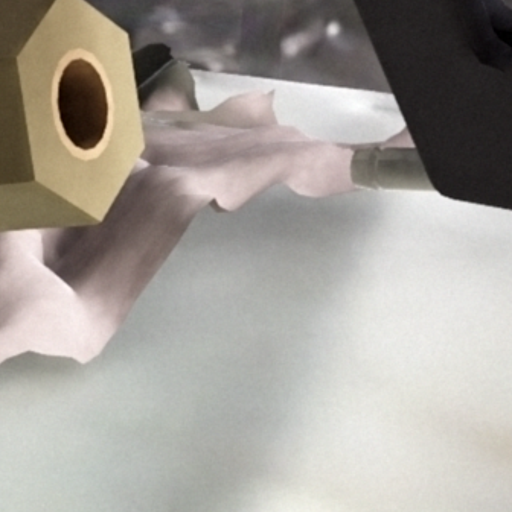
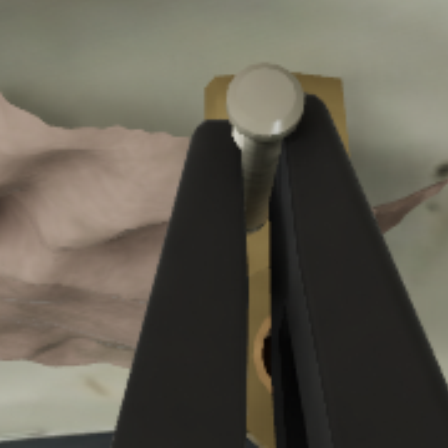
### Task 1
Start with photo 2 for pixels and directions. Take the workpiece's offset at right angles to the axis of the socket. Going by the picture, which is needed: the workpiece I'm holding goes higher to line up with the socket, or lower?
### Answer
lower
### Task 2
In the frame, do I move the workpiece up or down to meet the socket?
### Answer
down
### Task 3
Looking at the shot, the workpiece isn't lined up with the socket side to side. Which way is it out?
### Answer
Left
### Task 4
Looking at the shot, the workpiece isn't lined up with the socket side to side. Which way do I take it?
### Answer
Right
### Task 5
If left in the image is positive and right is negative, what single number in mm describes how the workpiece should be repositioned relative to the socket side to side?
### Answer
-7.0 mm
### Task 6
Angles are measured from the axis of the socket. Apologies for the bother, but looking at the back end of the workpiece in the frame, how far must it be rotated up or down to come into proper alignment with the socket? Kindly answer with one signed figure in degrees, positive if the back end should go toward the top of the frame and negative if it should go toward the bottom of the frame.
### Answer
-5.7°
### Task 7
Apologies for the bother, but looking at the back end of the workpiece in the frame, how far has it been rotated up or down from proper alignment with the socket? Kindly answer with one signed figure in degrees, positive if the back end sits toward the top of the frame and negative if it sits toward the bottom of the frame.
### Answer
+5.7°
